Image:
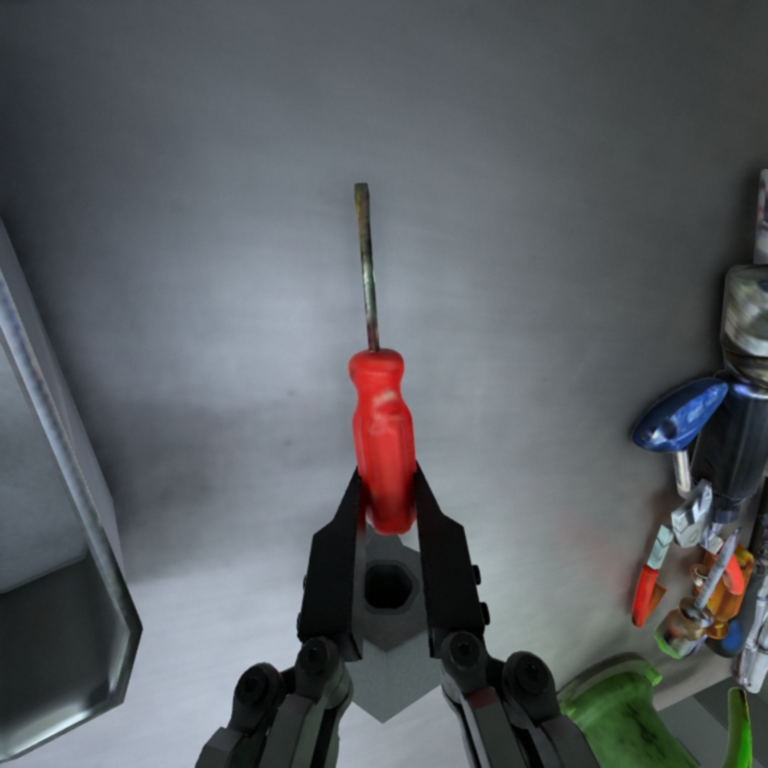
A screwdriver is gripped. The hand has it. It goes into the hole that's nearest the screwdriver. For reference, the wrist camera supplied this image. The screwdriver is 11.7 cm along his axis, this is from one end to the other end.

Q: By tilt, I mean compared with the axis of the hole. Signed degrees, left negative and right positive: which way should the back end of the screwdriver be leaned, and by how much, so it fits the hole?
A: +7°
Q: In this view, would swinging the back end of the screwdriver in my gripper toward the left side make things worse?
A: Yes
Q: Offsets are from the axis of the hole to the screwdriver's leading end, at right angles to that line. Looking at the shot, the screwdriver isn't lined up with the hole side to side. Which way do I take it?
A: Left
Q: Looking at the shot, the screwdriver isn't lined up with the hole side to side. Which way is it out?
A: Right
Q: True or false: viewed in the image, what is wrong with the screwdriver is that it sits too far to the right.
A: True
